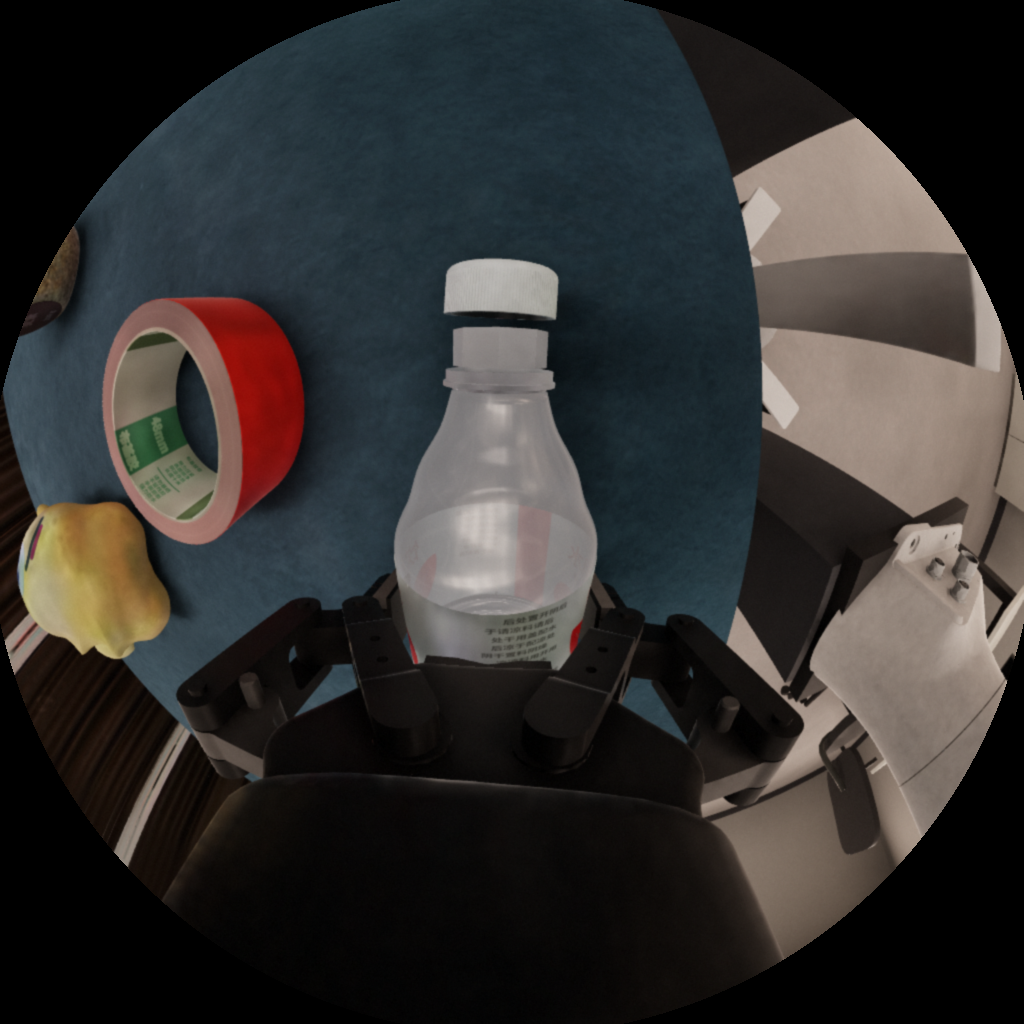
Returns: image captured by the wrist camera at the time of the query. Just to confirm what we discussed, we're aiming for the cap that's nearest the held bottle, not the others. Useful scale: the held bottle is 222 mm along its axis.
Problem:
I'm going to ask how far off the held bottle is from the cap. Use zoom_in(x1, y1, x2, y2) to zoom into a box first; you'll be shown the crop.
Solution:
zoom_in(330, 250, 680, 600)
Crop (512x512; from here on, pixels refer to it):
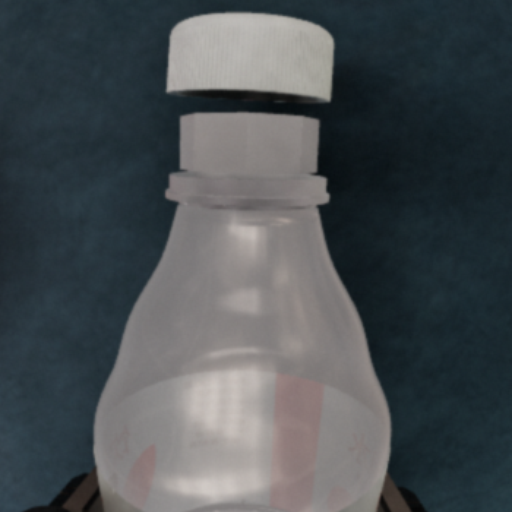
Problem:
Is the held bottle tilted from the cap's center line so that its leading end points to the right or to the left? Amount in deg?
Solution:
Left, 1°
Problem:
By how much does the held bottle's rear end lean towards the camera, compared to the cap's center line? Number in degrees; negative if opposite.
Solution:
1
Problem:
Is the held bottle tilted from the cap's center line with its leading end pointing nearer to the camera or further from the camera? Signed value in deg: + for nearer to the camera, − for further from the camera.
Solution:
-1
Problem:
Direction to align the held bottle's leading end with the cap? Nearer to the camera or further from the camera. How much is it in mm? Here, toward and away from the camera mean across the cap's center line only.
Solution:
Can't tell exactly from this view: somewhere between 11.0 mm nearer and 9.0 mm further. A closer look or another angle would help.
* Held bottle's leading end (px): (249, 116)
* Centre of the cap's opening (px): (248, 95)
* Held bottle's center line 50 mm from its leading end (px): (242, 355)
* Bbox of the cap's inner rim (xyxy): [176, 90, 319, 101]
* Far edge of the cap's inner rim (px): (248, 99)
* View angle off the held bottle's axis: 87°
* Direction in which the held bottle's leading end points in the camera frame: [0.04, -0.90, -0.44]
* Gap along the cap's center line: 4.2 mm
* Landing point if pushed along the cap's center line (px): (251, 95)
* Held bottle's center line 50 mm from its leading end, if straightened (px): (237, 353)
